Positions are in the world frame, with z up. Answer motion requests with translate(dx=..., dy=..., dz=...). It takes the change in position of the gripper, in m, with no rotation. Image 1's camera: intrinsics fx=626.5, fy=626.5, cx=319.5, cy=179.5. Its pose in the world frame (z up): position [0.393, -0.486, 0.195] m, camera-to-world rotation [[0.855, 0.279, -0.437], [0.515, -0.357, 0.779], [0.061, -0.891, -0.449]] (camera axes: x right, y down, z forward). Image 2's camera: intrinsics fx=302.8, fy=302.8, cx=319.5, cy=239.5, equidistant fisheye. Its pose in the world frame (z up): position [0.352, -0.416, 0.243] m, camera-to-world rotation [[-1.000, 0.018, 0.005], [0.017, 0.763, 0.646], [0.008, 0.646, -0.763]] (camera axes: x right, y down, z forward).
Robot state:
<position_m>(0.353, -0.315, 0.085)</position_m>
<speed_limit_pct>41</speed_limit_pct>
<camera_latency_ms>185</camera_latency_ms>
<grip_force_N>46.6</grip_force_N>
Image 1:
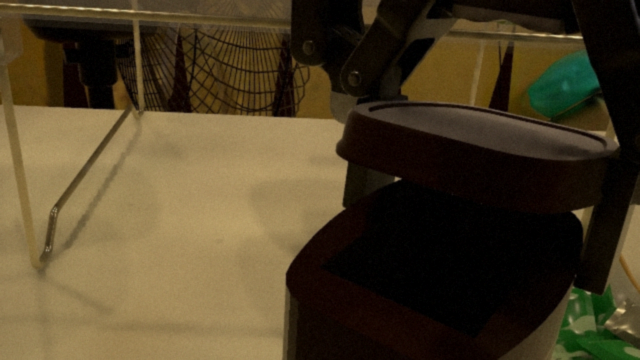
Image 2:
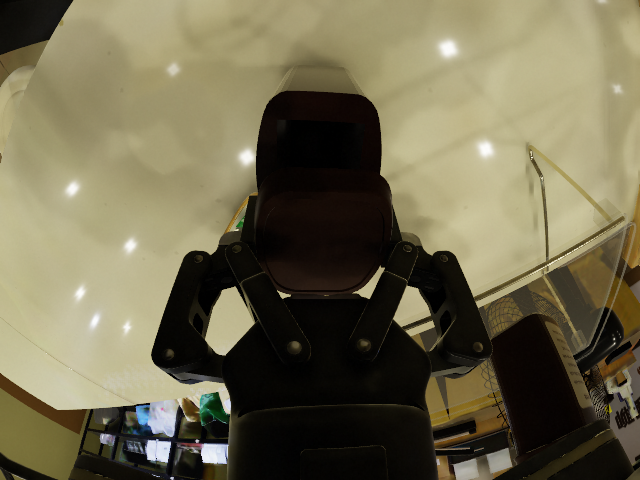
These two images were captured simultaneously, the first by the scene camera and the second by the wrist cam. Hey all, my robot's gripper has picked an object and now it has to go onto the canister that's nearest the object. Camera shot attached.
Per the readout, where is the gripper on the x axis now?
0.353

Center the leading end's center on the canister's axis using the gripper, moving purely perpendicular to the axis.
translate(dx=0.001, dy=-0.029, dz=0.000)

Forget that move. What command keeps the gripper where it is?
translate(dx=0.000, dy=0.000, dz=0.000)
